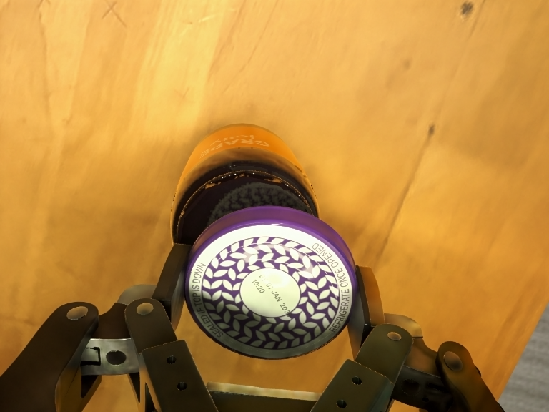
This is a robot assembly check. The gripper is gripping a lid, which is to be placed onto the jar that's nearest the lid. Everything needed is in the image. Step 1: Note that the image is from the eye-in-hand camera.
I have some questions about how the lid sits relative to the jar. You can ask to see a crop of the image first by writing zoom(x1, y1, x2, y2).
zoom(60, 72, 400, 412)
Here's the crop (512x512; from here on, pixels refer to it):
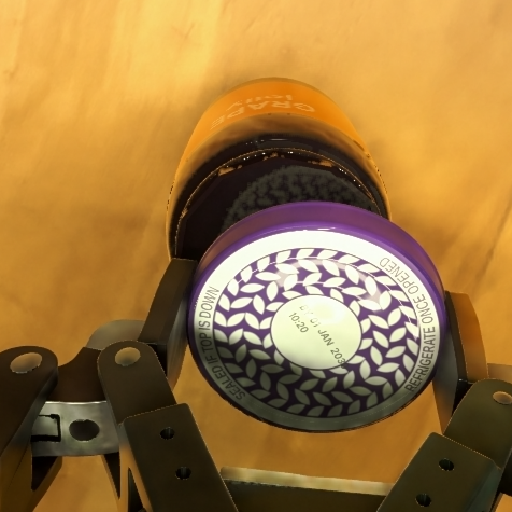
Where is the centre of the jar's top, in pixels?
(282, 262)
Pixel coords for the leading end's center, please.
(317, 313)
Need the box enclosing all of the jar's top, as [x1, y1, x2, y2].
[174, 158, 388, 358]
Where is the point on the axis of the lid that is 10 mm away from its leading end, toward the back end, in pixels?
(315, 337)
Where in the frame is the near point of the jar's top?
(267, 157)
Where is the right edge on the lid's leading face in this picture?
(446, 305)
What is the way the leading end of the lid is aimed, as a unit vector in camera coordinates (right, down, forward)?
[0.04, -0.46, 0.89]
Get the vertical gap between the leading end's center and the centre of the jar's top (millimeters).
15.9 mm
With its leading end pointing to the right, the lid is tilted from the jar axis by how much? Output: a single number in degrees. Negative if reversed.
8
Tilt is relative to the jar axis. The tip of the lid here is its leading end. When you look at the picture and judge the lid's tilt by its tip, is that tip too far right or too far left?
The tip is too far right.
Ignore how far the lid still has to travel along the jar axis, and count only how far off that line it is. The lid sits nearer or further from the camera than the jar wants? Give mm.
Further, 9.3 mm.
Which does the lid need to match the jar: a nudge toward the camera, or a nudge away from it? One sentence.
It needs a nudge toward the camera.
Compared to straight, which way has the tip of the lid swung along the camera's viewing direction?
Toward the camera
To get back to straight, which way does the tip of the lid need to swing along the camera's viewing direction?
Away from the camera
